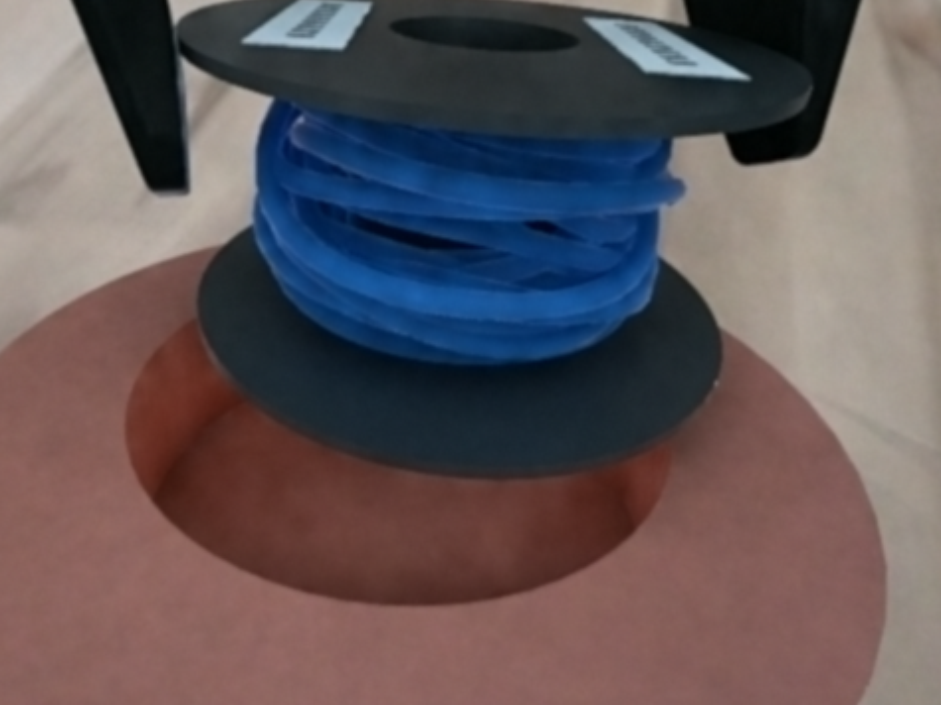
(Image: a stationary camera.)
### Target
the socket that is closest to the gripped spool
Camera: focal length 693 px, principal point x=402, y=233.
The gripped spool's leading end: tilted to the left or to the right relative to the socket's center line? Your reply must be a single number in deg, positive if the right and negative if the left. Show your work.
Leading end at x=455, y=292
30 mm back along its center line: x=477, y=85
If it were straight, that would be at x=473, y=82
The difference has a component of 4.2 px to the right
At about 7.98 px/mm, that's 4.2 / 7.98 = 0.5 mm
Its tail end leans asin(0.5 / 30) = 1° that way, so its leading end points to the left
Answer: -1
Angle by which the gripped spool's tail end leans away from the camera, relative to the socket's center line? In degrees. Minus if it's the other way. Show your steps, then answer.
Leading end at x=455, y=292
30 mm back along its center line: x=477, y=85
If it were straight, that would be at x=473, y=82
The difference has a component of 2.5 px nearer to the camera
At about 1.42 px/mm, that's 2.5 / 1.42 = 1.8 mm
Its tail end leans asin(1.8 / 30) = 3° that way, so its leading end points further from the camera
Answer: -3
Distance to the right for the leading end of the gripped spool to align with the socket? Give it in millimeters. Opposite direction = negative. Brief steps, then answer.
Leading end at x=455, y=292, socket at x=400, y=380
Gap along the axis ≈ 10.9 mm
Pushed straight in, it lands at x=449, y=357
Its miss has a component of 47.0 px to the right
Scale that way ≈ 6.9 px/mm
Offset = 47.0 / 6.9 = 6.8 mm
Answer: -6.8
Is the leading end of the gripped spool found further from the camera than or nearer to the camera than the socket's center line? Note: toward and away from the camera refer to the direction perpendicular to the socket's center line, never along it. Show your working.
Leading end at x=455, y=292, socket at x=400, y=380
Gap along the axis ≈ 10.9 mm
Pushed straight in, it lands at x=449, y=357
Its miss has a component of 26.4 px further from the camera
Scale that way ≈ 3.84 px/mm
Offset = 26.4 / 3.84 = 6.9 mm
Answer: Further
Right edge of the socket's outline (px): x=661, y=401
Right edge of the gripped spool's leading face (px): x=705, y=315
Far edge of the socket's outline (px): x=414, y=270
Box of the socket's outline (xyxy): [124, 269, 671, 605]
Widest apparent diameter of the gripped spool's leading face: 523 px
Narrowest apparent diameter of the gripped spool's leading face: 277 px
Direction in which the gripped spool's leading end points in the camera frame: [-0.06, 0.90, 0.44]
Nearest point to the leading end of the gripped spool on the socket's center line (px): x=404, y=312
